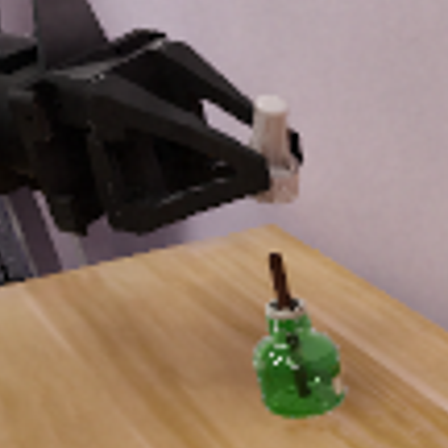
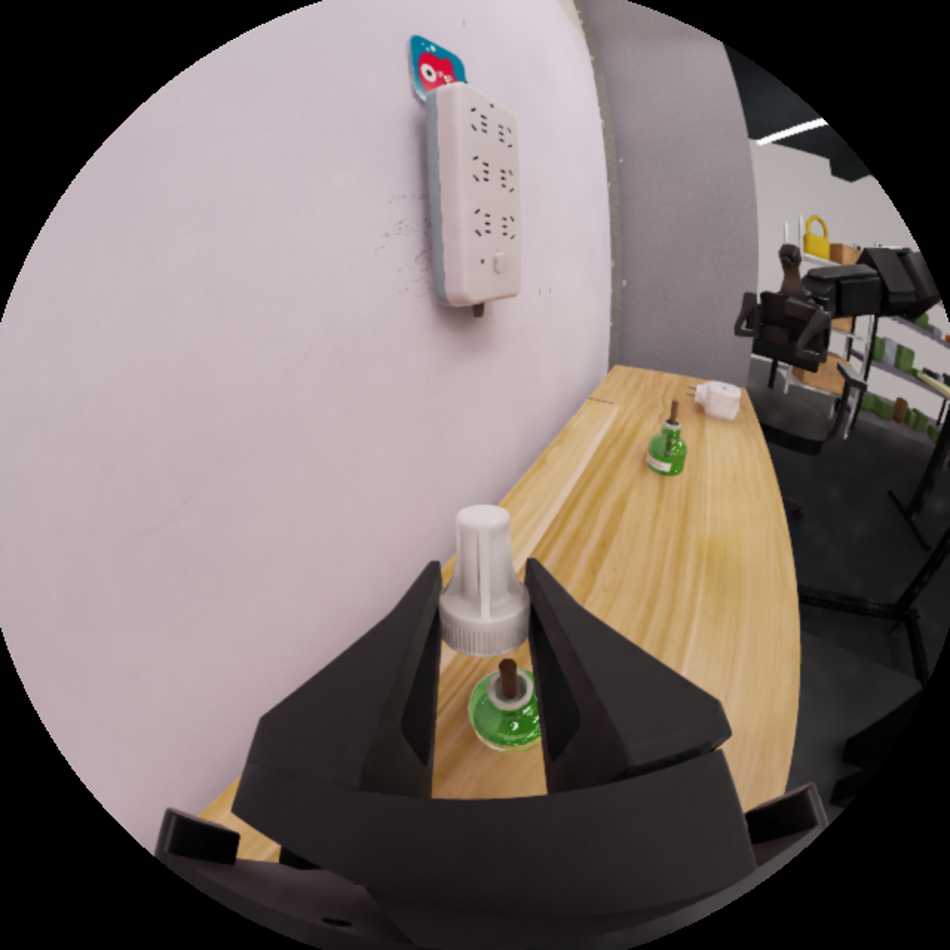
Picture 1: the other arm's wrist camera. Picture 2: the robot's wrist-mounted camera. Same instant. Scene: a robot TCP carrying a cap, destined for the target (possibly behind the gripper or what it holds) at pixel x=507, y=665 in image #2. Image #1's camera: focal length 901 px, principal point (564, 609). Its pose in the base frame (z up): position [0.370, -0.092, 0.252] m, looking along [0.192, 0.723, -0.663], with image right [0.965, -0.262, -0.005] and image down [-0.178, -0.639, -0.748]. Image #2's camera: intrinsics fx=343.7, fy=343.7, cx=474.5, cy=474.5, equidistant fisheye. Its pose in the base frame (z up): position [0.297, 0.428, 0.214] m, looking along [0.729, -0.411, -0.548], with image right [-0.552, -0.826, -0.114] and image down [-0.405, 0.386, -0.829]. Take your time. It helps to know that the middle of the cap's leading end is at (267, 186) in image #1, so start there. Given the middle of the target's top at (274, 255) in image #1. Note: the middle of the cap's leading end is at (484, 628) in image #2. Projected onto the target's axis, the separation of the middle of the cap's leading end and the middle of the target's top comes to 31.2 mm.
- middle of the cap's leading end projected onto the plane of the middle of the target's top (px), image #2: (492, 666)
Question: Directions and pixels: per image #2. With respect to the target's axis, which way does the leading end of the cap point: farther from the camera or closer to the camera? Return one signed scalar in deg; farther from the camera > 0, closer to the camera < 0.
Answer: -20
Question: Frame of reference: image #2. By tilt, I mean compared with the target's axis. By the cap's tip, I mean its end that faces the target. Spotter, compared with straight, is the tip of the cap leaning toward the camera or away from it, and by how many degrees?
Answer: Toward the camera, 20°
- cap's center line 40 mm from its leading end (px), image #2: (482, 515)
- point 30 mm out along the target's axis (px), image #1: (260, 193)
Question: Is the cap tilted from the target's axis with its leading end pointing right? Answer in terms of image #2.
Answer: no
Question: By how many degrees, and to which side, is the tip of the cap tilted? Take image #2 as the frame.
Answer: 6° to the left
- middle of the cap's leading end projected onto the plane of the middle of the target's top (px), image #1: (281, 250)
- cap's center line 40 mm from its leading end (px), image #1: (272, 105)
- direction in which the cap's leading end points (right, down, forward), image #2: [0.03, 0.97, 0.22]
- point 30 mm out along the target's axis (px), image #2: (503, 629)
